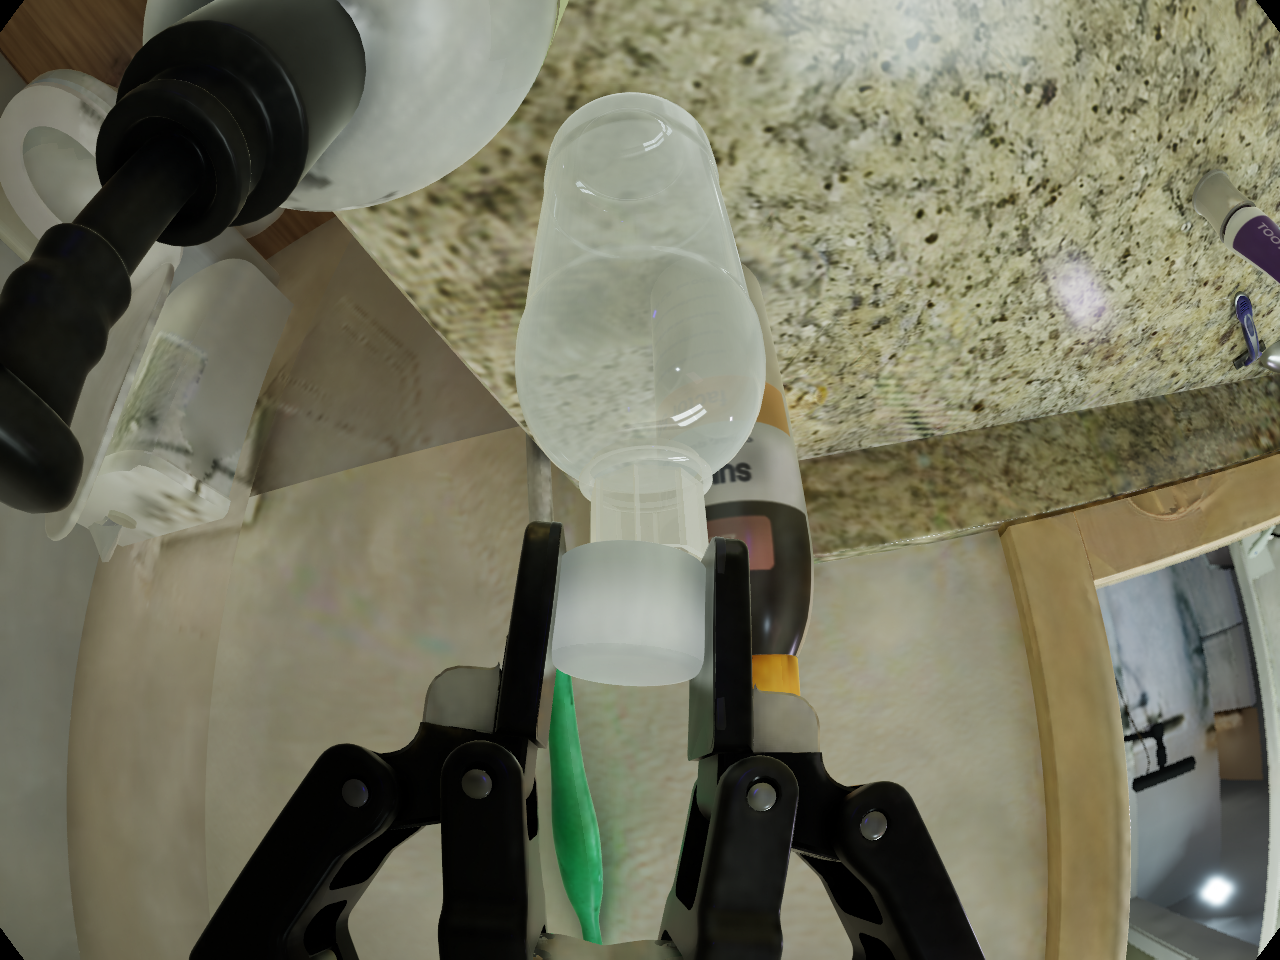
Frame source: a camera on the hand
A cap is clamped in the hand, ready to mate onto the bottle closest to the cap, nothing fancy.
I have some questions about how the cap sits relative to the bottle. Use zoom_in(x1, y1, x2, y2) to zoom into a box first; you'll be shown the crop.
zoom_in(520, 520, 760, 760)
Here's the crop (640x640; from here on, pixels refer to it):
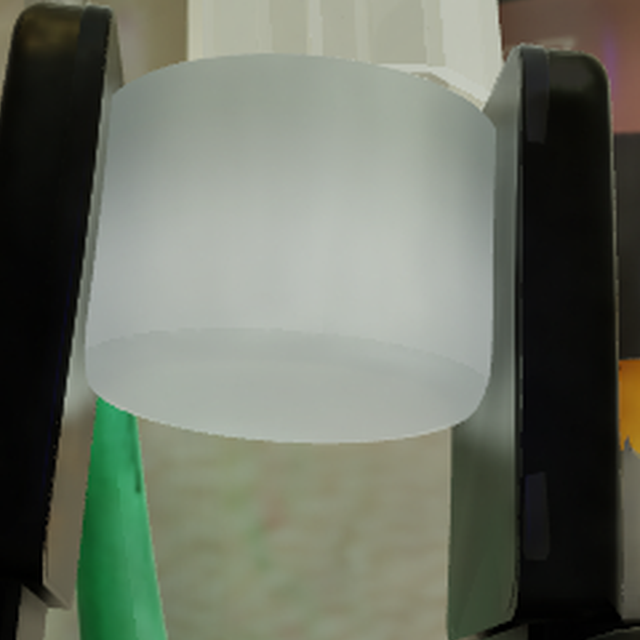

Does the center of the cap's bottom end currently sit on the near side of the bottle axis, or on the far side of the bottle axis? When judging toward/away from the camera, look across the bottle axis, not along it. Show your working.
Leading end at (298, 145), bottle at (345, 117)
Gap along the axis ≈ 2.6 mm
Pushed straight on, it lands at (297, 111)
Its miss has a component of 8.5 px to the near side
Scale that way ≈ 4.46 px/mm
Offset = 8.5 / 4.46 = 1.9 mm
Final answer: Near side

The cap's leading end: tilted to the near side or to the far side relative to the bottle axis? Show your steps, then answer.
If it were straight, the cap would be seen about 72° from end-on
It's seen about 66° from end-on
Its tail end leans 72 - 66 = 6° to the near side, so its leading end points to the far side
Final answer: Far side

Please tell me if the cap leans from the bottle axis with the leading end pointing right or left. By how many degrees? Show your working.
Leading end at (298, 145)
10 mm back along its center line: (290, 276)
If it were straight, that would be at (303, 281)
The difference has a component of 12.5 px left
At about 14.5 px/mm, that's 12.5 / 14.5 = 0.9 mm
Its tail end leans asin(0.9 / 10) = 5° that way, so its leading end points right
Final answer: Right, 5°
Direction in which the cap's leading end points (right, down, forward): [0.05, -0.83, 0.56]
